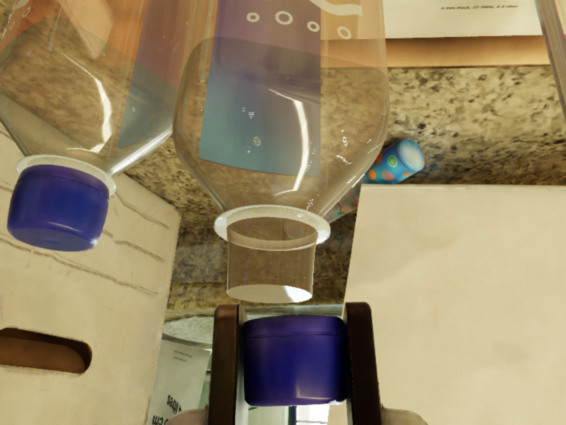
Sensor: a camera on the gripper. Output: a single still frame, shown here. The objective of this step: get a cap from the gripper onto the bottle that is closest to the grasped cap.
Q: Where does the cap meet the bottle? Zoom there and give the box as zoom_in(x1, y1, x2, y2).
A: zoom_in(180, 235, 370, 425)
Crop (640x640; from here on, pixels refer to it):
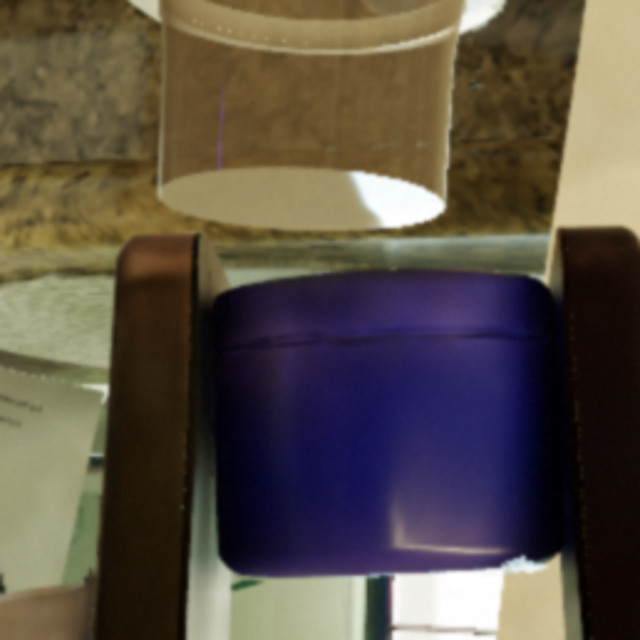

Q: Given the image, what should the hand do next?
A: Swing the cap's back end 4° left, pivoting on its leading end. Shift the cap 6.9 mm left and 11.3 mm toward the camera. Then guide it straight on.
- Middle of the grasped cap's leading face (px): (380, 293)
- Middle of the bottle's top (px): (300, 203)
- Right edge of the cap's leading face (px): (551, 287)
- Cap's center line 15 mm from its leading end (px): (388, 479)
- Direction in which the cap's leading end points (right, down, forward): [-0.04, -0.93, 0.36]
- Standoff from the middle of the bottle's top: 5.1 mm
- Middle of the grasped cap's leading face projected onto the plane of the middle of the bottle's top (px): (381, 234)
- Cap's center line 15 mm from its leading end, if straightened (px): (375, 479)
